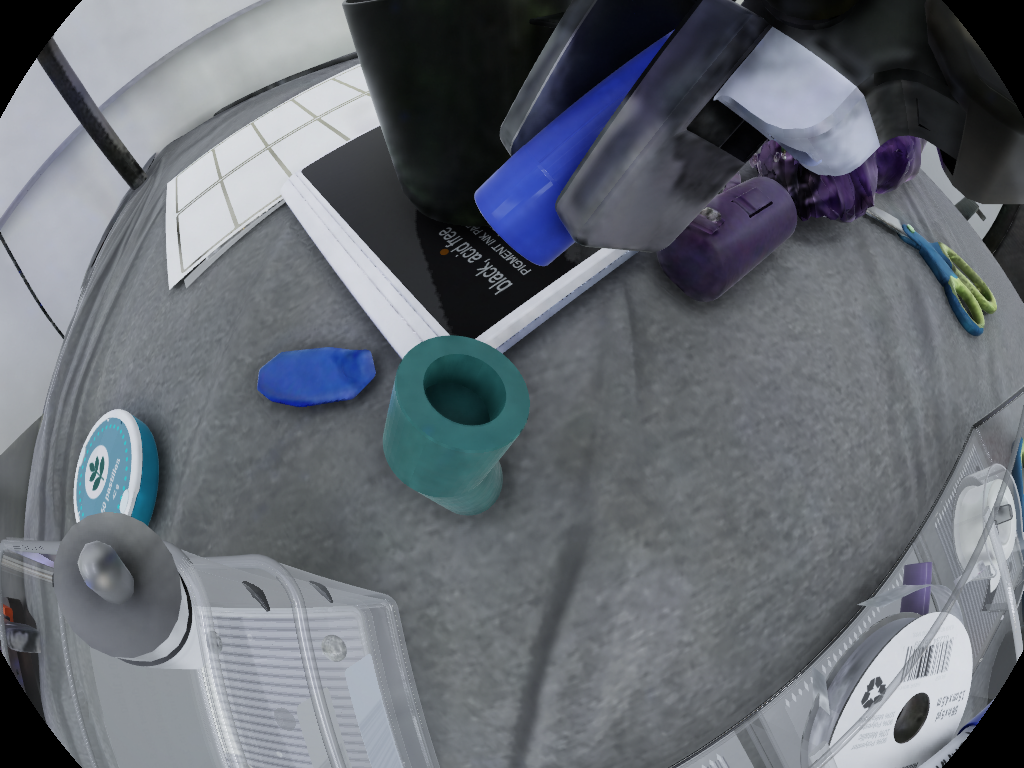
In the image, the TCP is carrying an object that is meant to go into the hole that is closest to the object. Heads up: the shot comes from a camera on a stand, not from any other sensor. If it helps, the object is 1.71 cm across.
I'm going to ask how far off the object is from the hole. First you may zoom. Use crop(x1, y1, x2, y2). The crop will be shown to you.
crop(230, 130, 680, 580)
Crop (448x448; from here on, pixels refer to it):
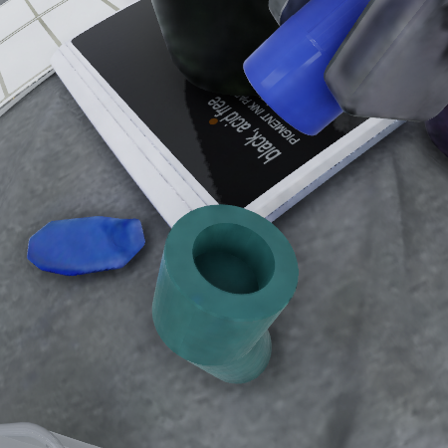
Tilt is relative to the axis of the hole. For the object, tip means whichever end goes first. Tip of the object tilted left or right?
Left
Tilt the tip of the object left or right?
Right
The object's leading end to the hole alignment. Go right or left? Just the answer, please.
right
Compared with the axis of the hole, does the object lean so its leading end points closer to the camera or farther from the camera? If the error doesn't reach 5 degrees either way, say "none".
closer
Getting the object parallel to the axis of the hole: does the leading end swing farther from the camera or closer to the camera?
farther
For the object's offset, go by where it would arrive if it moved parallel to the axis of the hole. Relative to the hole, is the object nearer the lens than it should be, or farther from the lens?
Farther
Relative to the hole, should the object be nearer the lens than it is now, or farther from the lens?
Nearer
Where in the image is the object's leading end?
x=280, y=97
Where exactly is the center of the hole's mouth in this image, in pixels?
x=234, y=256
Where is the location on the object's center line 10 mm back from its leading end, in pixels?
x=325, y=57
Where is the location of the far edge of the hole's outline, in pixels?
x=246, y=227
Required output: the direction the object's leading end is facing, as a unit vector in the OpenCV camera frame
[-0.70, 0.51, 0.50]
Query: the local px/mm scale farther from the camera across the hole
3.7
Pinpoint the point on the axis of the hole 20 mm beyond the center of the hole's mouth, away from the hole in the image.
x=266, y=191
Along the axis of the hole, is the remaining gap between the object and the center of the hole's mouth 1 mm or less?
no
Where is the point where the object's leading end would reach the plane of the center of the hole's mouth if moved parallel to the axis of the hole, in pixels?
x=225, y=225
